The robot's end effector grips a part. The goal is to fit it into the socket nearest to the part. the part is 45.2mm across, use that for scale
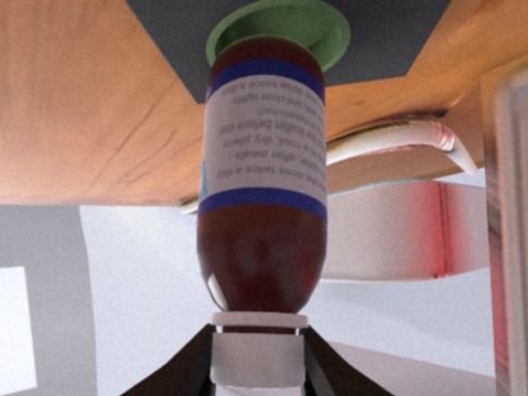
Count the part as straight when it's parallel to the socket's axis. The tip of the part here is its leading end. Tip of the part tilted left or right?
Right
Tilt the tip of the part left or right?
Left
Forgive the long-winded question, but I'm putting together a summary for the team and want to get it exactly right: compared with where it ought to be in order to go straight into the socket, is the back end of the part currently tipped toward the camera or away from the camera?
Toward
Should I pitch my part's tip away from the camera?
No.
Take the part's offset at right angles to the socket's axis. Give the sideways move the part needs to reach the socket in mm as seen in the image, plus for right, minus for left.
+5.1 mm
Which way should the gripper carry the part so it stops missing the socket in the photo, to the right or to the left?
It should carry it to the right.
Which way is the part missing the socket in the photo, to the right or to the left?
It's missing it to the left.
